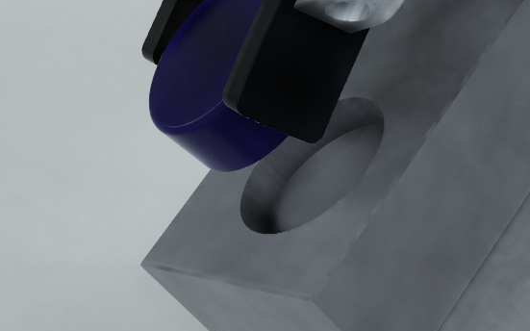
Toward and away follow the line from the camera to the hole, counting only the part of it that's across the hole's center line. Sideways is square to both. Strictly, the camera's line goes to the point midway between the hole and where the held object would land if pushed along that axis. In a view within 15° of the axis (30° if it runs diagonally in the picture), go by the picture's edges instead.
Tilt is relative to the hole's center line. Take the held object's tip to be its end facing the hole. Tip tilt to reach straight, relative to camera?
3° toward the camera.
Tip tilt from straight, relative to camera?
3° away from the camera.
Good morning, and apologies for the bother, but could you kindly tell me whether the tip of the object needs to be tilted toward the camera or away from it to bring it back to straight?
Toward
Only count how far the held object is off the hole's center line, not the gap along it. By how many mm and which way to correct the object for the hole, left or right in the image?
3 mm left
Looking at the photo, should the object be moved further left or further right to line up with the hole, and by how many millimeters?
Further left, 3 mm
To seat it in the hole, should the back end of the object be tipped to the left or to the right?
right
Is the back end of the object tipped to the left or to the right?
left
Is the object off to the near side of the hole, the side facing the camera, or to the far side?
near
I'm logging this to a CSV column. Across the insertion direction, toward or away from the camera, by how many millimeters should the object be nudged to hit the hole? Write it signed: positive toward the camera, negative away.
-24
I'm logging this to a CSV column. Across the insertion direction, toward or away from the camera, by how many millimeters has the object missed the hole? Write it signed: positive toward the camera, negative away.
24
